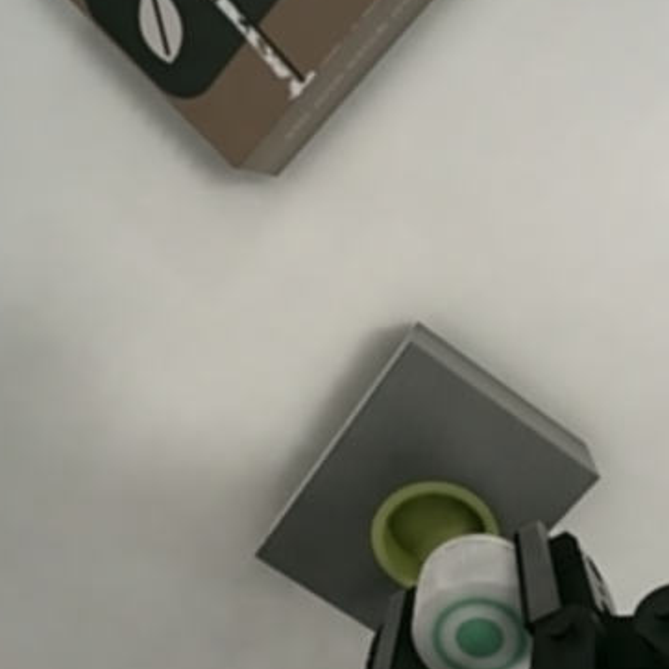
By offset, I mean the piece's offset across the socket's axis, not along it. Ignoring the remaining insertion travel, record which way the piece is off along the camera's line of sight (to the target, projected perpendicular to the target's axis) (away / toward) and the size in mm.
Toward, 7.4 mm
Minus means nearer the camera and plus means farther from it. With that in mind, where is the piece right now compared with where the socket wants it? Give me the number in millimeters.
-7.4 mm
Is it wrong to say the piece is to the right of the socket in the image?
No
